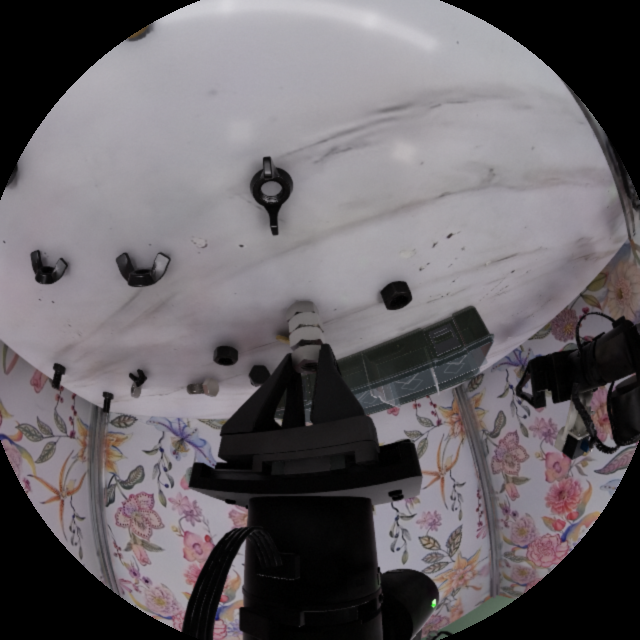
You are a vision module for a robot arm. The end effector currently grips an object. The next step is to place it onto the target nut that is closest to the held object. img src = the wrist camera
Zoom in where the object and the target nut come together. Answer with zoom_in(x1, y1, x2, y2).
zoom_in(260, 290, 360, 390)
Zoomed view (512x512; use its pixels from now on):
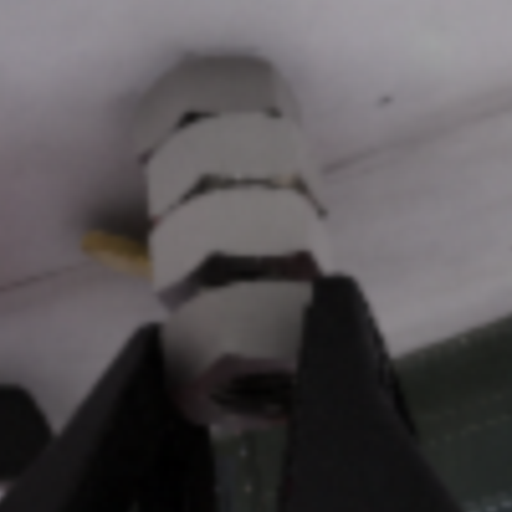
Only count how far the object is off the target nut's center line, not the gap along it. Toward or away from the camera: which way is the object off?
Toward the camera
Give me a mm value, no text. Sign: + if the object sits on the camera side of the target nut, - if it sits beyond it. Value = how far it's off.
2.9
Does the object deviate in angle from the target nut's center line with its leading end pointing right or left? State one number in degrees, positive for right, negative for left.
0
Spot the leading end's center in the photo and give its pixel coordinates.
[251, 318]
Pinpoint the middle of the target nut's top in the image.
[249, 299]
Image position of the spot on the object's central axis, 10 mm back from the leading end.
[260, 384]
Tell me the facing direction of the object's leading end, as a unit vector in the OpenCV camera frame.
[-0.14, -0.82, 0.56]
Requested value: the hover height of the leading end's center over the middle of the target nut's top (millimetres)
4.5 mm
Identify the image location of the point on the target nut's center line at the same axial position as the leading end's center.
[253, 327]
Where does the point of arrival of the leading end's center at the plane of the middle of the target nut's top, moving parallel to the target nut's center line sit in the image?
[247, 290]
